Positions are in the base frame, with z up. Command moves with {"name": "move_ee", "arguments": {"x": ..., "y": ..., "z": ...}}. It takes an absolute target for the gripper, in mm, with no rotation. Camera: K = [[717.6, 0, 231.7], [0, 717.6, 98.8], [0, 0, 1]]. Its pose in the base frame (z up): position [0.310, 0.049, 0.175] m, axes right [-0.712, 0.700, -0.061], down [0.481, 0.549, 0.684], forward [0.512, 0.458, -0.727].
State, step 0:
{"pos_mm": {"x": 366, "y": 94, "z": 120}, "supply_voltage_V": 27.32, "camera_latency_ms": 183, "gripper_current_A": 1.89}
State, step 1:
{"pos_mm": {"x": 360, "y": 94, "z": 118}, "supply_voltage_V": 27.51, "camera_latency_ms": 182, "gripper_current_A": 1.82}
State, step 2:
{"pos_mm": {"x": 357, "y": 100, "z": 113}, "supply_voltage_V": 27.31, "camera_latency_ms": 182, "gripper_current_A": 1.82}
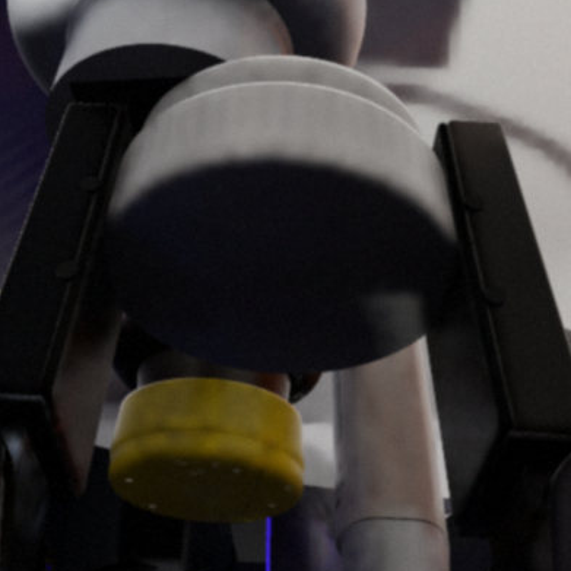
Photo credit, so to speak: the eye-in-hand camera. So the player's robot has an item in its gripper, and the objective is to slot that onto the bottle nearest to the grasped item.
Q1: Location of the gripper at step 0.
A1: {"x": 366, "y": 94, "z": 120}
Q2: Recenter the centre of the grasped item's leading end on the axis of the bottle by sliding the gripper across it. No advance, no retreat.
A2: {"name": "move_ee", "arguments": {"x": 368, "y": 89, "z": 113}}
